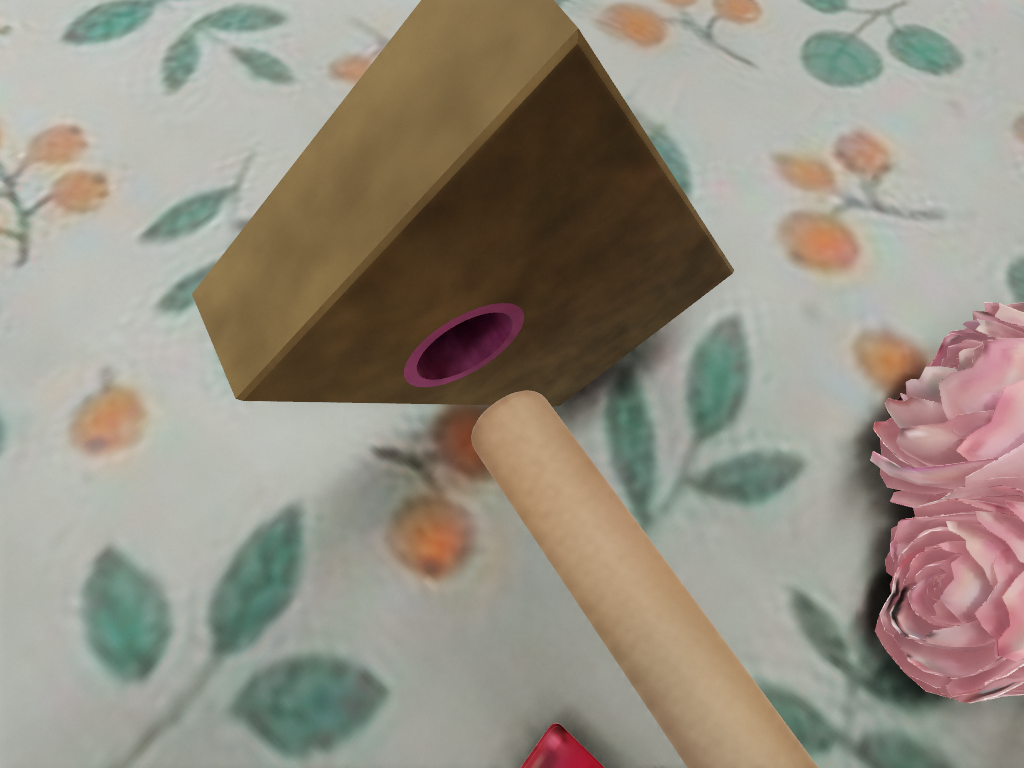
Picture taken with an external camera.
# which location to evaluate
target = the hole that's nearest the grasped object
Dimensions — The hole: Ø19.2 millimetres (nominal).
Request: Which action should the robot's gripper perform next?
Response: Swing the grasped object's tail end 4 degrees to the left, pivoting on its leading end. Move the grasped object 3.9 mm toward the viewer. Then slide it straight in.
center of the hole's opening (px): (465, 347)
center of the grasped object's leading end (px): (496, 405)
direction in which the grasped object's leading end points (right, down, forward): [-0.56, -0.77, 0.29]
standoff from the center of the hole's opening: 10.9 mm
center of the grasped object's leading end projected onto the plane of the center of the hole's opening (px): (468, 356)
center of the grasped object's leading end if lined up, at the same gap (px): (495, 397)
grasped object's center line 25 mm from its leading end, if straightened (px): (571, 529)
